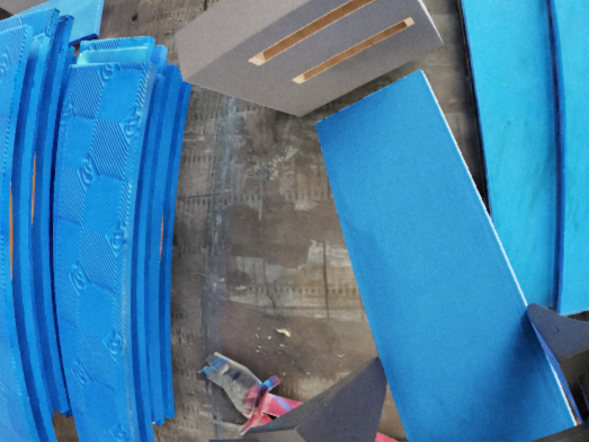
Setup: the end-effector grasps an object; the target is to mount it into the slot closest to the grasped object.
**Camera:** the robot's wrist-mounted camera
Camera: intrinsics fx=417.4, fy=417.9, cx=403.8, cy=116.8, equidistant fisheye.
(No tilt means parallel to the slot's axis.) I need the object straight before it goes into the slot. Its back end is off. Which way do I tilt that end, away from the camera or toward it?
Away from the camera.
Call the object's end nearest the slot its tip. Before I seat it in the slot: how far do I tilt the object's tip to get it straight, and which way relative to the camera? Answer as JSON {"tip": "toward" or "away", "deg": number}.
{"tip": "toward", "deg": 10}
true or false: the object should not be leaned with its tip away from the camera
true
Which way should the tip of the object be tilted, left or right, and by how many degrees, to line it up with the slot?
Left, 3 degrees
